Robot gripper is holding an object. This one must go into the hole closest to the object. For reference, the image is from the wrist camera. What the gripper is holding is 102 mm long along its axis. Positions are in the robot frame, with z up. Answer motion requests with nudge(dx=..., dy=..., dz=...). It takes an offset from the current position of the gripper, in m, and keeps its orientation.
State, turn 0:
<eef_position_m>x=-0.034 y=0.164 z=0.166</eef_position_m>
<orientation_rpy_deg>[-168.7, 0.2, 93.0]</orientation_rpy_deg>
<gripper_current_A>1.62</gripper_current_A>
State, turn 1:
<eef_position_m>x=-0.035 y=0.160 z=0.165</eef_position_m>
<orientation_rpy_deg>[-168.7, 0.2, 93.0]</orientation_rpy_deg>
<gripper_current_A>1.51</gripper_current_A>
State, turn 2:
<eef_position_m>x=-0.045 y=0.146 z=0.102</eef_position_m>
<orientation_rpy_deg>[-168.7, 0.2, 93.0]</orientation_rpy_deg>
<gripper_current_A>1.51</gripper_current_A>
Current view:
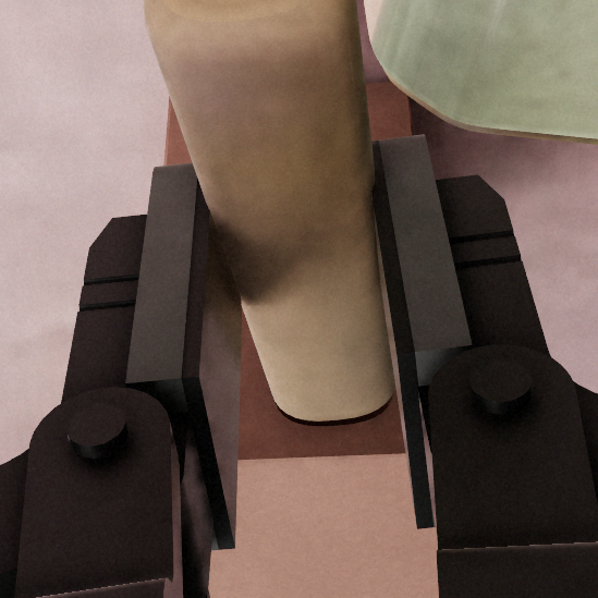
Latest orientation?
[-168.7, 0.2, 93.0]

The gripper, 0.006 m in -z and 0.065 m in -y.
nudge(dx=0.000, dy=-0.065, dz=-0.006)
